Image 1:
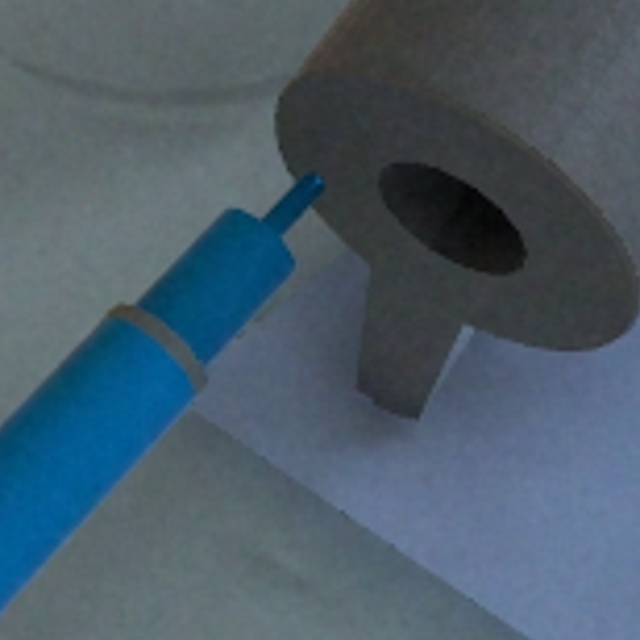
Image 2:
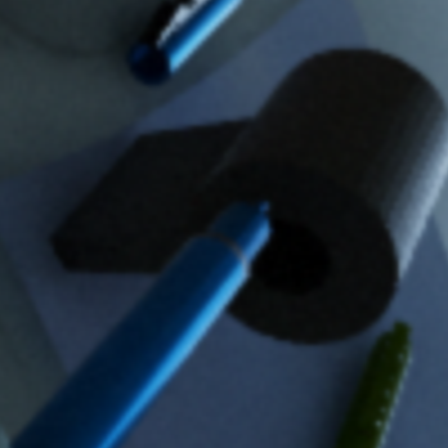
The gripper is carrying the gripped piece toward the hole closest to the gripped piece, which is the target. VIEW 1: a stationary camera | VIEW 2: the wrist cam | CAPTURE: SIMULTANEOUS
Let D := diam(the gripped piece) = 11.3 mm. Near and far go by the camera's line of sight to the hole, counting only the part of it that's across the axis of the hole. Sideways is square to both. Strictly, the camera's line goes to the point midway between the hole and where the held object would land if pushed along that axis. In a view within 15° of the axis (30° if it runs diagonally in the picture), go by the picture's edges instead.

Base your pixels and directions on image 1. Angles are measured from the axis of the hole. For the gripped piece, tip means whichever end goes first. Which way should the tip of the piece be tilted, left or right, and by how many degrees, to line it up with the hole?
Left, 7 degrees
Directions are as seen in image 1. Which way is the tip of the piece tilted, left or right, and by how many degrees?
Right, 7 degrees
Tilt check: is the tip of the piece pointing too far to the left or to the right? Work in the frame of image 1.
right
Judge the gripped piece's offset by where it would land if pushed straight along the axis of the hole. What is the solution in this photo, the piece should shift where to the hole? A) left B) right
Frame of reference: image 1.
B
